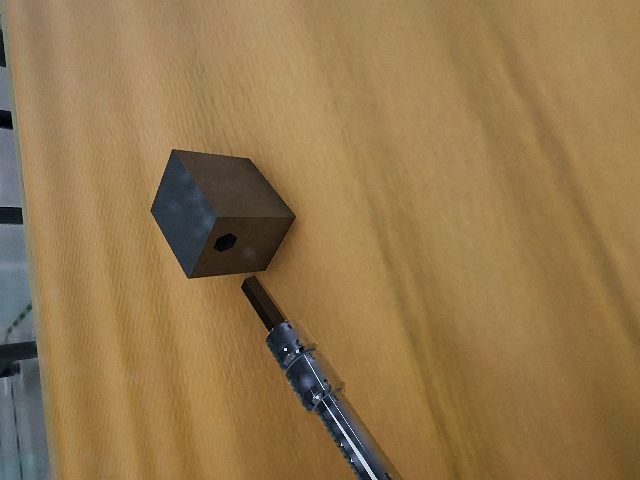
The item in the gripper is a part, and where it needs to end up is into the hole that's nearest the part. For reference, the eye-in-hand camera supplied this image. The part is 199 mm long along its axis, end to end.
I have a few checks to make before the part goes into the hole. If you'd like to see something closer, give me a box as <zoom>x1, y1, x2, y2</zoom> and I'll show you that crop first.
<zoom>150, 170, 360, 380</zoom>
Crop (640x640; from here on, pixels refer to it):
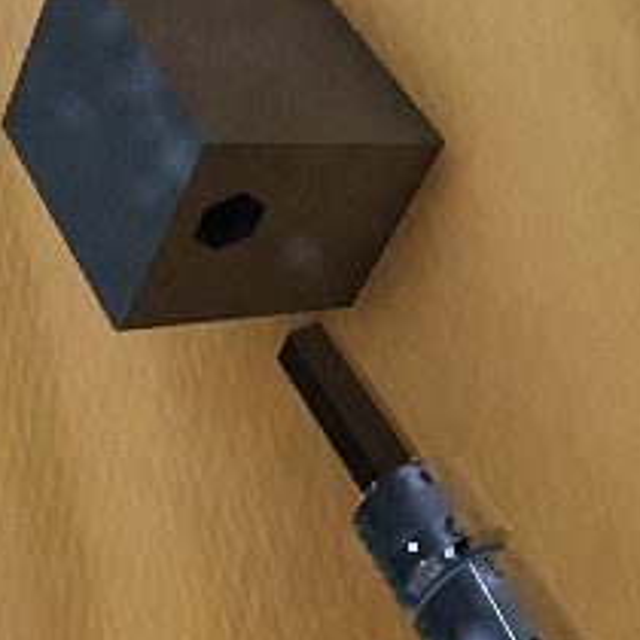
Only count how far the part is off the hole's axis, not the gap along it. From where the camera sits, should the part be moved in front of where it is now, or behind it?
behind
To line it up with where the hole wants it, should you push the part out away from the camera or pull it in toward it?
Push out
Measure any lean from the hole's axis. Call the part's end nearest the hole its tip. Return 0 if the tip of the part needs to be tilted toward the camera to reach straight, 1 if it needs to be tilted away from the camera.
0
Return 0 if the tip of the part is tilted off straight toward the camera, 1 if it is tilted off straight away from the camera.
1
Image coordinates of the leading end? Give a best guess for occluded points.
[302, 339]
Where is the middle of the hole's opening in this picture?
[229, 221]
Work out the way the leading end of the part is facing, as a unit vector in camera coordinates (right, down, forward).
[-0.54, -0.63, 0.56]
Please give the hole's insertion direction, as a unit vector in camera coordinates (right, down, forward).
[-0.55, -0.67, 0.50]
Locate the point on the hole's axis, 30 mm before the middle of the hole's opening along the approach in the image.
[355, 415]
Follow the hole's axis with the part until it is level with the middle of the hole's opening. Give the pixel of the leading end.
[221, 213]
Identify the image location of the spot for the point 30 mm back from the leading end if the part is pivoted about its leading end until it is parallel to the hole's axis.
[449, 564]
